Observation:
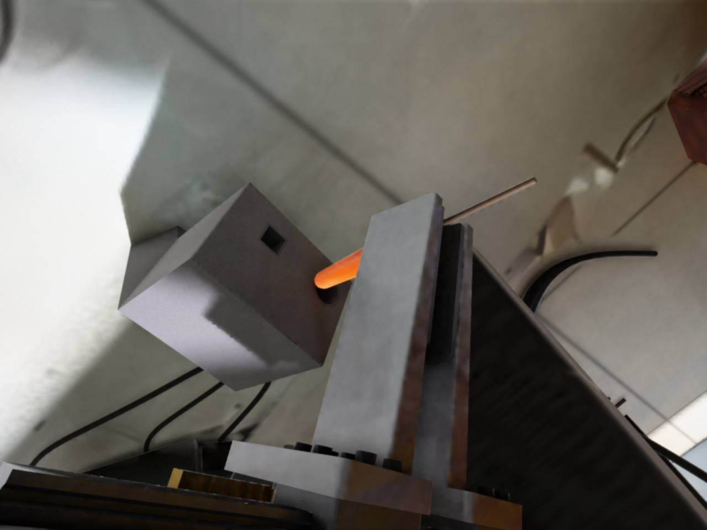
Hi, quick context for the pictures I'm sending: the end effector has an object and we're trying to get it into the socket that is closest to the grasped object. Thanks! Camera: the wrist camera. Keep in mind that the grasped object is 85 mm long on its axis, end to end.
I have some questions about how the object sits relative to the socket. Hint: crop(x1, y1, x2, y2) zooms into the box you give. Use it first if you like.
crop(280, 220, 380, 320)
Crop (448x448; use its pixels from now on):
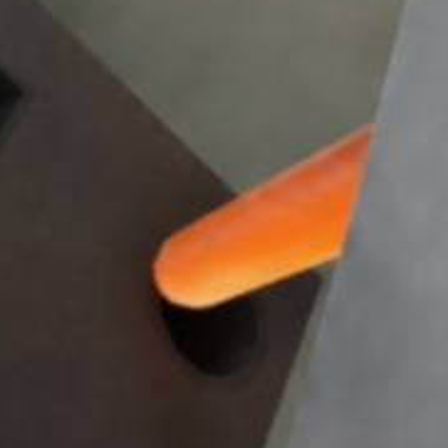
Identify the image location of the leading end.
(175, 277)
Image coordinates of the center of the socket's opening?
(209, 313)
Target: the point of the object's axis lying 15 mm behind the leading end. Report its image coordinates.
(300, 218)
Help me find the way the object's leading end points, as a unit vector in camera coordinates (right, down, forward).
[-0.73, 0.35, 0.59]
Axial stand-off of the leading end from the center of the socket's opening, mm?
2 mm
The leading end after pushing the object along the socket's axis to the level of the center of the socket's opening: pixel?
(161, 284)
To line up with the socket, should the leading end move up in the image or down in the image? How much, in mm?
Down, 4 mm
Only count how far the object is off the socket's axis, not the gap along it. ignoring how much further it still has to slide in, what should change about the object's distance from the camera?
make it farther
